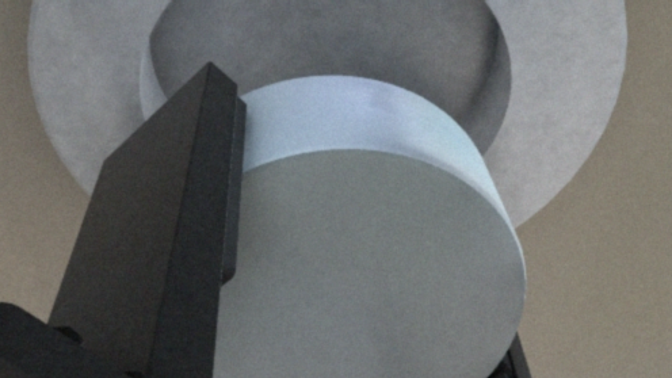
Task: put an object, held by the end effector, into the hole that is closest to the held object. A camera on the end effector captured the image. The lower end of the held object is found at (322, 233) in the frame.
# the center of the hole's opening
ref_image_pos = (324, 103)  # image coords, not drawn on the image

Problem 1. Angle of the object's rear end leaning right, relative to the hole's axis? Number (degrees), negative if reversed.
4.3

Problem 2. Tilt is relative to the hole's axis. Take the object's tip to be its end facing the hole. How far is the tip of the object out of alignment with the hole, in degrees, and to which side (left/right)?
4.3 degrees, left

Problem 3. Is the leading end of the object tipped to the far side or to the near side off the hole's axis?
Far side

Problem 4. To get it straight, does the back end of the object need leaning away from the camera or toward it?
Away from the camera

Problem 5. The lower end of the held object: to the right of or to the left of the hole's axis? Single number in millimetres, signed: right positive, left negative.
-1.0

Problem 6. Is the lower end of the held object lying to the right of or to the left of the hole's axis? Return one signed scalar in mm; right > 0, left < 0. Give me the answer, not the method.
-1.0

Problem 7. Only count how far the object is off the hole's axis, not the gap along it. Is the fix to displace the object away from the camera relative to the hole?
No

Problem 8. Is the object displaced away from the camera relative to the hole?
Yes

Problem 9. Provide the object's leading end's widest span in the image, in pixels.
346 px

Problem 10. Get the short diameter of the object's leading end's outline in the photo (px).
284 px

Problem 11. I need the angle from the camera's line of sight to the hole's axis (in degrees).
38.9 degrees

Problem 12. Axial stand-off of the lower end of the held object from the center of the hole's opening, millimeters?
13.5 mm

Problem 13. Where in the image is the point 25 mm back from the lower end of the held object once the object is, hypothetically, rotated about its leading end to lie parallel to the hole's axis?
(324, 333)

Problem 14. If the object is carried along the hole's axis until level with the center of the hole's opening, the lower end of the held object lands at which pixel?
(321, 186)

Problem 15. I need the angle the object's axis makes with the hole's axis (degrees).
13.1 degrees
